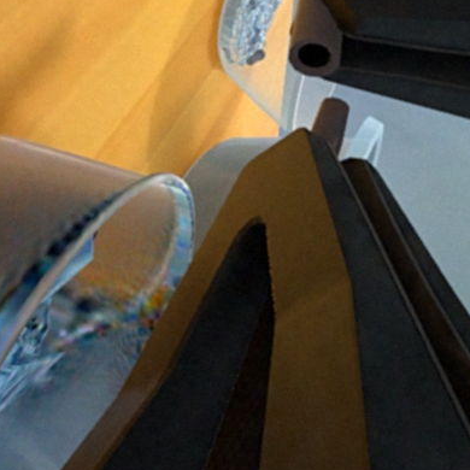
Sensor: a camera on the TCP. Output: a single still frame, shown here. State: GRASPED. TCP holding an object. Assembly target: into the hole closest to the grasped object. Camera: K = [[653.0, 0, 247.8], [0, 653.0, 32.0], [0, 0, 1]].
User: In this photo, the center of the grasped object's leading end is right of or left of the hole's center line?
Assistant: Right
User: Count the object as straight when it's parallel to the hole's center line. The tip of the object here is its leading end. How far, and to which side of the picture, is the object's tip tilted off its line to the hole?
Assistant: 8° to the right
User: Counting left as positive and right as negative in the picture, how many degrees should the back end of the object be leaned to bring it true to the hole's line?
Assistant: -8°
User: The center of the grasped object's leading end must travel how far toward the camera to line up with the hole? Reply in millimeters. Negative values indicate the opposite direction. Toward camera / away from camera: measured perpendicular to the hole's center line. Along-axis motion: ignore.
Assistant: 3.1
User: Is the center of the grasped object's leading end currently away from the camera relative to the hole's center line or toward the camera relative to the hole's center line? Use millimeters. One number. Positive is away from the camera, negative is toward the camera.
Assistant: 3.1
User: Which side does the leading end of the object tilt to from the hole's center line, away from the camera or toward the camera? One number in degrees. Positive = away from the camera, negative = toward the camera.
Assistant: -8
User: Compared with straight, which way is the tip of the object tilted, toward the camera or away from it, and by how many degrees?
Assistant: Toward the camera, 8°
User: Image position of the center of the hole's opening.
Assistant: (314, 58)
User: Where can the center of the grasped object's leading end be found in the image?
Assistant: (335, 106)
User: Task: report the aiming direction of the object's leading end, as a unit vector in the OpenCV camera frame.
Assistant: [0.31, -0.70, 0.64]
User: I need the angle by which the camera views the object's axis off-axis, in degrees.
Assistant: 53°
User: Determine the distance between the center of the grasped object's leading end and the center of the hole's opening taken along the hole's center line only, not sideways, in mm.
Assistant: 7.2 mm
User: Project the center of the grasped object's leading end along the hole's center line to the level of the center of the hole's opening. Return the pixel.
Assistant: (338, 75)
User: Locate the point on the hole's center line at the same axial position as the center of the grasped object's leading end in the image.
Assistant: (309, 88)
